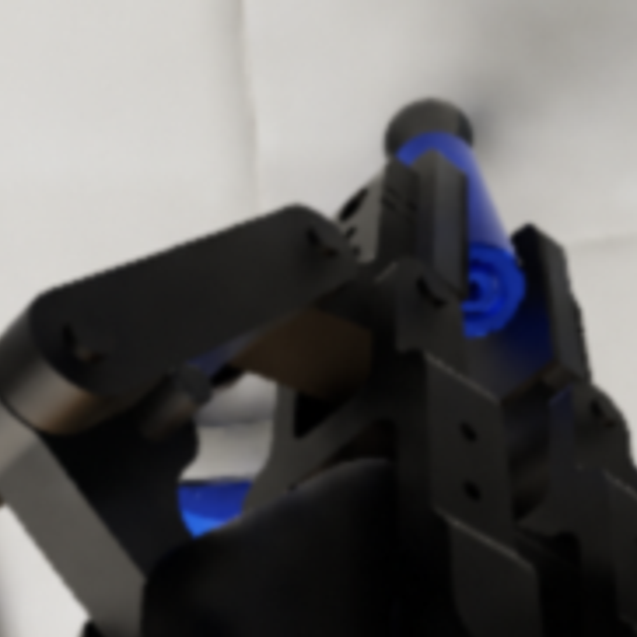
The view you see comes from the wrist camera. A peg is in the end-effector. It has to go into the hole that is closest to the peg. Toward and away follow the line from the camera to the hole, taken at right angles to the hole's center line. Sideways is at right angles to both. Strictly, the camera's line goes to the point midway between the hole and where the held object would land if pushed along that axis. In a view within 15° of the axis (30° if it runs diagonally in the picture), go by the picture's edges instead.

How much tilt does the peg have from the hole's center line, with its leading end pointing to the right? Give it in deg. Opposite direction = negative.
+4

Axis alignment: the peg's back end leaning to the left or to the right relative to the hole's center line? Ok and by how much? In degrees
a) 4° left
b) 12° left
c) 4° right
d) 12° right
a

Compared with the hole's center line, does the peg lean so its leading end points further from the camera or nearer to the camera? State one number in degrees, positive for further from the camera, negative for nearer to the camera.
-1

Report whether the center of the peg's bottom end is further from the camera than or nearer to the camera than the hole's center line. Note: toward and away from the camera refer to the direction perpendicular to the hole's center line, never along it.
further

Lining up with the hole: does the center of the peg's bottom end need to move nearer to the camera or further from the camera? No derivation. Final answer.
nearer

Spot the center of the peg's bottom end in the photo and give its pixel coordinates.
[434, 171]

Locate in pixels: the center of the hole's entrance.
[428, 142]

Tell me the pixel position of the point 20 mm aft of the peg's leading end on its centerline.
[448, 215]

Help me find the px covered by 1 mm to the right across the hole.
5.4

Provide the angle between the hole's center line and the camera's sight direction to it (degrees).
20

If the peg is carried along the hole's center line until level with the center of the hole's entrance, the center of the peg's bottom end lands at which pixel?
[432, 168]

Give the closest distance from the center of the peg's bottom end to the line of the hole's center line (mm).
5.2
